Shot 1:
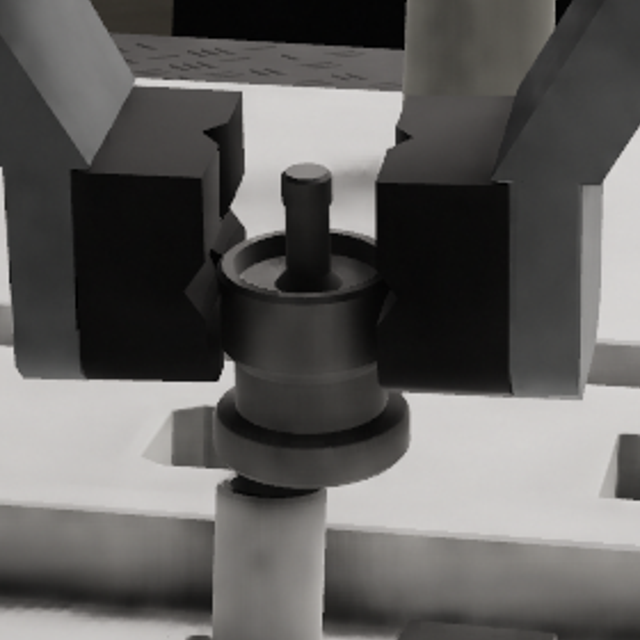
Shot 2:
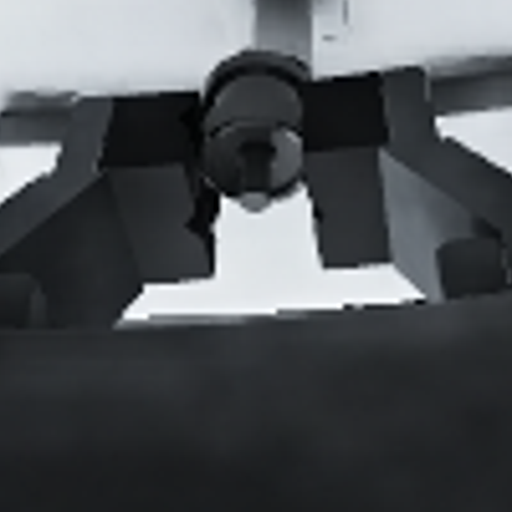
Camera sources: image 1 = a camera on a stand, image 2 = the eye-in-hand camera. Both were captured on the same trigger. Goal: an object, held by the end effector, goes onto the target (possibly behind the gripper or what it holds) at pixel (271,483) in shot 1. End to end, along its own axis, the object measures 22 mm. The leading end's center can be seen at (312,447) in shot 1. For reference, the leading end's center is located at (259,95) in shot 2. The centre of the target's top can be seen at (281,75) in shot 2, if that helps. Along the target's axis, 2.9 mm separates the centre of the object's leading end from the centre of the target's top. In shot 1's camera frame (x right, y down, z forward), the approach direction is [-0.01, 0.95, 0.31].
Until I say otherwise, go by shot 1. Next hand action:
Swing the object's rear end 3 degrees right and 11 degrees away from the camera, pivoting on its leading end. Move the object 2.9 mm left. Then slide it straight on.

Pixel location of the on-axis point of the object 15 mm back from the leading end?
(308,262)

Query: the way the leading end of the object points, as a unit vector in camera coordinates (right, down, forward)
[0.05, 0.88, 0.48]

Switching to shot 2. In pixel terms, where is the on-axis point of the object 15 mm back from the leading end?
(256,164)

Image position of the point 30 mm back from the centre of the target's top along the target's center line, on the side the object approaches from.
(280,258)

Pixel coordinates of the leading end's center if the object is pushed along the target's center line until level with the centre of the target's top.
(260,80)

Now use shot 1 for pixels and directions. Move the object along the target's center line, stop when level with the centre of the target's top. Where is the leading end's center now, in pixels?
(310,484)

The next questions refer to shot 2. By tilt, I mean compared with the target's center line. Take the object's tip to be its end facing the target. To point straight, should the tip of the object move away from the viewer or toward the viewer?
toward

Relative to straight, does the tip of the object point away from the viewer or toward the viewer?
away
